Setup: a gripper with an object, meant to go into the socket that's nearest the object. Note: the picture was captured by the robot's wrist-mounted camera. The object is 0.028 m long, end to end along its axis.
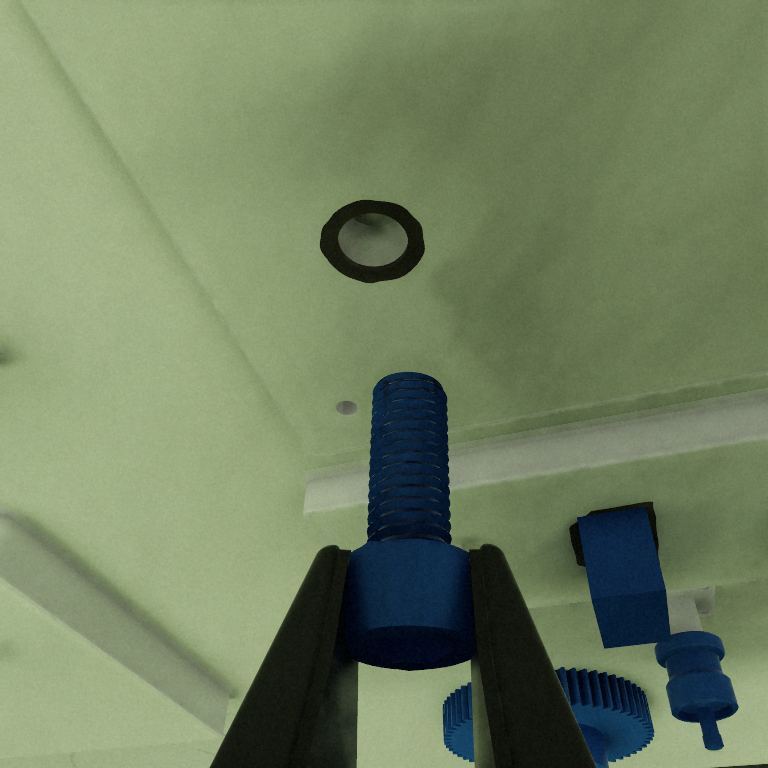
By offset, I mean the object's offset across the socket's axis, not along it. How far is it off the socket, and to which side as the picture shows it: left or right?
4.7 mm to the right

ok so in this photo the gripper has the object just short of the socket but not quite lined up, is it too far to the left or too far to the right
too far to the right

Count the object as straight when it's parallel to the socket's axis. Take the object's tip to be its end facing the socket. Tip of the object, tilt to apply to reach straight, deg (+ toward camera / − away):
-6.3°

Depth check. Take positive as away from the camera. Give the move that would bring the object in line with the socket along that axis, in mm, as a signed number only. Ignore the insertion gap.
-5.6
